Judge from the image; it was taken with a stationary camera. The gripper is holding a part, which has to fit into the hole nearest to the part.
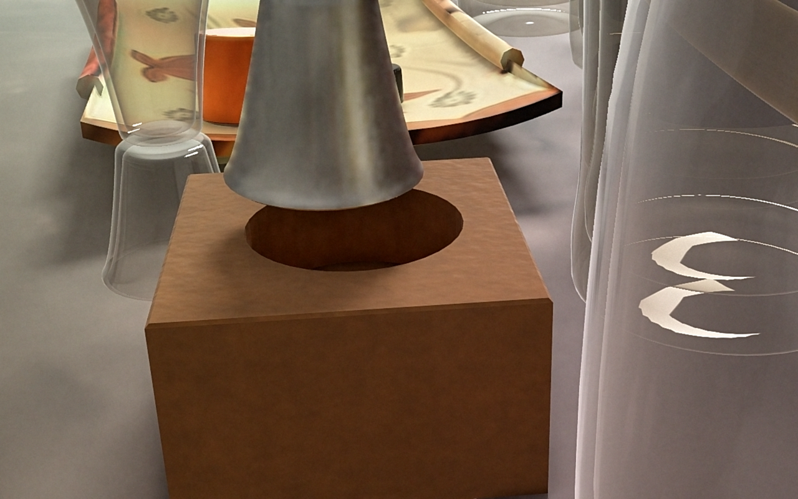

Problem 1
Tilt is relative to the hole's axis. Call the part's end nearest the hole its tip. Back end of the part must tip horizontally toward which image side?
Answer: Left
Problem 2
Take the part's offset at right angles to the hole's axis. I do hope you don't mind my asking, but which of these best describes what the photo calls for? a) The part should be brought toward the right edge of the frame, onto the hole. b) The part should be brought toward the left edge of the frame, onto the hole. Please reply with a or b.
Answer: a
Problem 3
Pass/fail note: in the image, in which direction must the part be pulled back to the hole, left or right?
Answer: Right
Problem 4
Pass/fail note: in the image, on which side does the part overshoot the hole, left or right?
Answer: Left
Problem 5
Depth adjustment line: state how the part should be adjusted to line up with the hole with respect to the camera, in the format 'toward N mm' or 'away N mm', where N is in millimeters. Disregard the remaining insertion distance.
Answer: toward 2 mm
